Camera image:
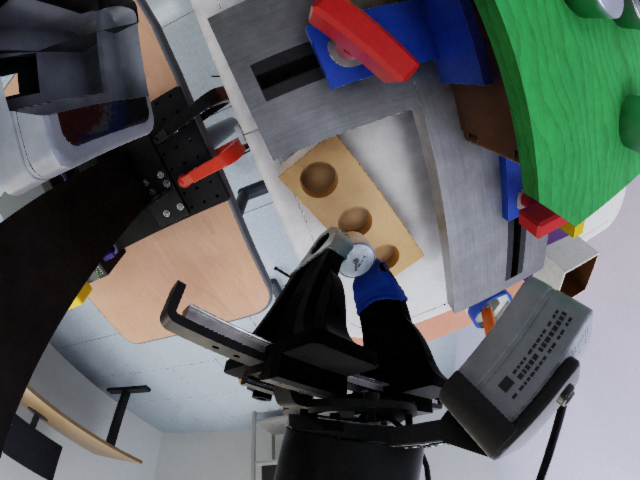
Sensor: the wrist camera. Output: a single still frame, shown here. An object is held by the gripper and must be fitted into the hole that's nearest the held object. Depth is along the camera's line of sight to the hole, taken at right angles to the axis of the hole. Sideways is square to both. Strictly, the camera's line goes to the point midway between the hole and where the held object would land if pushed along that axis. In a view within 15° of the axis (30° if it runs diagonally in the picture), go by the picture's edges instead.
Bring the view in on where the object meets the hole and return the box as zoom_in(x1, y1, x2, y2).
zoom_in(280, 170, 380, 270)
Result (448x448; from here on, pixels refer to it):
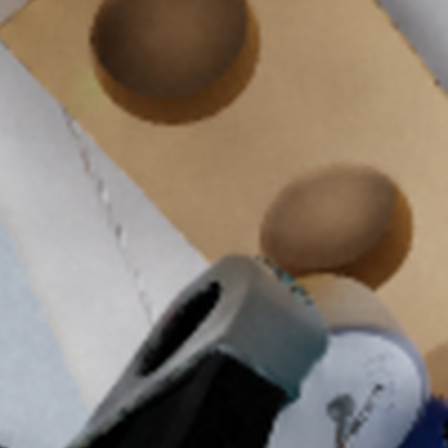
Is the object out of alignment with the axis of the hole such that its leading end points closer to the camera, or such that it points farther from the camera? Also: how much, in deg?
0 deg
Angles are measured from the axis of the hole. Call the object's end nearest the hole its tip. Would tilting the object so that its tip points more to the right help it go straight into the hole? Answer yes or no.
yes
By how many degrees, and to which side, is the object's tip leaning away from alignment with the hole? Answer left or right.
6 degrees, left
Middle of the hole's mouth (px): [337, 235]
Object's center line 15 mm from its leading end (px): [342, 408]
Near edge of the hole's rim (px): [311, 169]
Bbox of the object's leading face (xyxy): [224, 272, 393, 426]
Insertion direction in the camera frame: [-0.10, -0.50, 0.86]
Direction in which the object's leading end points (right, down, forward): [-0.19, -0.46, 0.87]
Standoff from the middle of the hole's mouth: 33.1 mm
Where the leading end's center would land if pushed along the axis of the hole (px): [272, 243]
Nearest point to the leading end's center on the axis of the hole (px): [386, 342]
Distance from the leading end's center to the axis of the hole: 10.8 mm
